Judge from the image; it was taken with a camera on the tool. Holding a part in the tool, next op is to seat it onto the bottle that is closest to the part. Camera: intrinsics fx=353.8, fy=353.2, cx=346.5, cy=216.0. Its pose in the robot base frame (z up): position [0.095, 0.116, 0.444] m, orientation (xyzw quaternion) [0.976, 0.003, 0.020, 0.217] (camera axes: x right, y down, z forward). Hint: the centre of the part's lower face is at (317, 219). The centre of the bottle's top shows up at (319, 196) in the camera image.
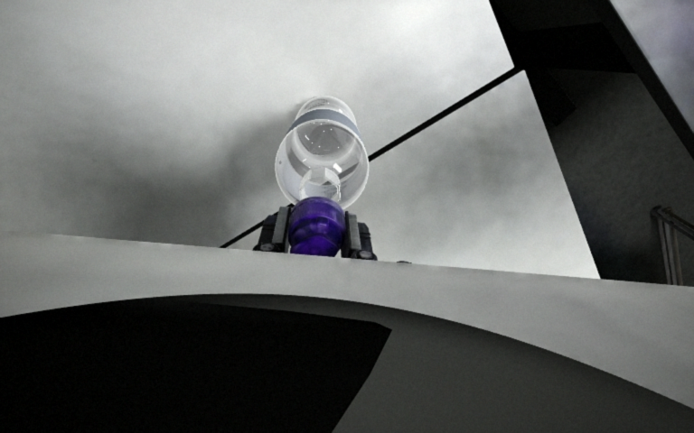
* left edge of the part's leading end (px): (288, 217)
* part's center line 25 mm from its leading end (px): (315, 249)
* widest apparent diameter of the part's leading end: 56 px
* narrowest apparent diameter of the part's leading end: 45 px
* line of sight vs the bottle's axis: 21.9°
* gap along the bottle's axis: 25.2 mm
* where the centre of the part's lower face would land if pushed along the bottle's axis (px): (319, 202)
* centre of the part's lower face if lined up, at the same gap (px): (318, 212)
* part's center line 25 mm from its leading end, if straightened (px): (315, 241)

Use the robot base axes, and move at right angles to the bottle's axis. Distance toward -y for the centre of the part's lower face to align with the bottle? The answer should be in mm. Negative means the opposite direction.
-4.4

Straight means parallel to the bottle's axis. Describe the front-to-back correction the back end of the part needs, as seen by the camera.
Leaning toward the camera

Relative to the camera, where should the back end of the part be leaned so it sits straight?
Toward the camera

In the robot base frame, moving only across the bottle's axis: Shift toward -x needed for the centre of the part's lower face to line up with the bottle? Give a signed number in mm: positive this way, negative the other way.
-0.4

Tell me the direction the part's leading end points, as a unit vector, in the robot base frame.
[0.00, 0.20, -0.98]

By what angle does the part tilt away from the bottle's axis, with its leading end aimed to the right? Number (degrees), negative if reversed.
-1.0

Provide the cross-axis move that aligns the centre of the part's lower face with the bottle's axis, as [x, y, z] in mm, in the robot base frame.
[0.4, 4.4, 0.0]

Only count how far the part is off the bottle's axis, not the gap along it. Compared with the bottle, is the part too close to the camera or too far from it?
Too far

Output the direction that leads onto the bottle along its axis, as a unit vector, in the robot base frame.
[0.00, 0.00, -1.00]
